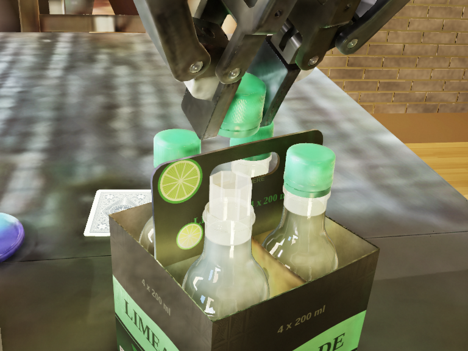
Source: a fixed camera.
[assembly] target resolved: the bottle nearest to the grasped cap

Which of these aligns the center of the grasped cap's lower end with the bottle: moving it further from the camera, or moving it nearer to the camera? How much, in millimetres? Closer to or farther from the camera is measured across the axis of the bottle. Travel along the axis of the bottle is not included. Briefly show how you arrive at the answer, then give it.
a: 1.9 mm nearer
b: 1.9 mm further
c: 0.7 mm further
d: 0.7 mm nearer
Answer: Bottom at (231, 123), bottle at (230, 180)
Gap along the axis ≈ 27.9 mm
Pushed straight on, it lands at (229, 178)
Its miss has a component of 1.9 px further from the camera
Scale that way ≈ 0.98 px/mm
Offset = 1.9 / 0.98 = 1.9 mm
Answer: a
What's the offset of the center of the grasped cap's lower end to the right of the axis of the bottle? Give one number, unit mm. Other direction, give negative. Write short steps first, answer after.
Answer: Bottom at (231, 123), bottle at (230, 180)
Gap along the axis ≈ 27.9 mm
Pushed straight on, it lands at (229, 178)
Its miss has a component of 1.6 px to the left
Scale that way ≈ 2.11 px/mm
Offset = 1.6 / 2.11 = 0.8 mm
Answer: -0.8
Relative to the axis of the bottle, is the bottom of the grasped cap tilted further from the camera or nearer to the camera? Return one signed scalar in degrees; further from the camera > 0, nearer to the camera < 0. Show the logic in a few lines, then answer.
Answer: If it were straight, the grasped cap would be seen about 68° from end-on
It's seen about 61° from end-on
Its tail end leans 68 - 61 = 7° nearer to the camera, so its bottom points further from the camera
Answer: 7
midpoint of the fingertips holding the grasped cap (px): (225, 117)
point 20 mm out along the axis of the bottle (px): (232, 141)
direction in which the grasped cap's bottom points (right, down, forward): [-0.13, 0.81, 0.57]
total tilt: 9 degrees
